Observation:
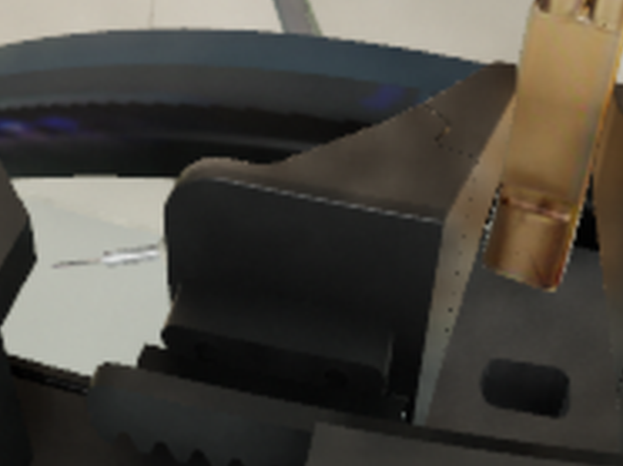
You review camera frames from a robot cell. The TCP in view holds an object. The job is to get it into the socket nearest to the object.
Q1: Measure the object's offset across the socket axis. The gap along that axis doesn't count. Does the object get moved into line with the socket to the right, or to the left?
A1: right

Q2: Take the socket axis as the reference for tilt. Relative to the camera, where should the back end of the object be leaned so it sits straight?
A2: Away from the camera

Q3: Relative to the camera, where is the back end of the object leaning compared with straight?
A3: Toward the camera

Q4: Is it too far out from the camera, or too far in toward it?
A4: Too far in toward the camera, 1.7 mm.
